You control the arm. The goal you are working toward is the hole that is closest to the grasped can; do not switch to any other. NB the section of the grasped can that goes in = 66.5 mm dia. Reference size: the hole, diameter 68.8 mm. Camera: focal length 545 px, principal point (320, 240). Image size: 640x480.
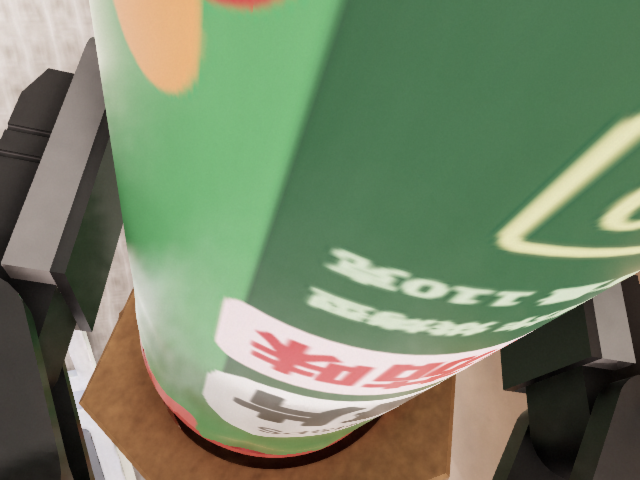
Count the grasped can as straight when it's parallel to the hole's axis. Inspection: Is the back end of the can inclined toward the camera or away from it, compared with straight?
The back end is inclined 12° toward the camera.

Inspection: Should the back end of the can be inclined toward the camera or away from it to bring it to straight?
The back end should be inclined 12° away from the camera.

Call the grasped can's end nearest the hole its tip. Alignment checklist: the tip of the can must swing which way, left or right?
right

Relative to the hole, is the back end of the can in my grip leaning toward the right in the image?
Yes

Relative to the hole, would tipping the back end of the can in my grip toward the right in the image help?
No

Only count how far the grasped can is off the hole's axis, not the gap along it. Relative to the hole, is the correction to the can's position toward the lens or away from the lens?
Away from the lens

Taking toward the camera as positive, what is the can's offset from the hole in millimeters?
0.7 mm
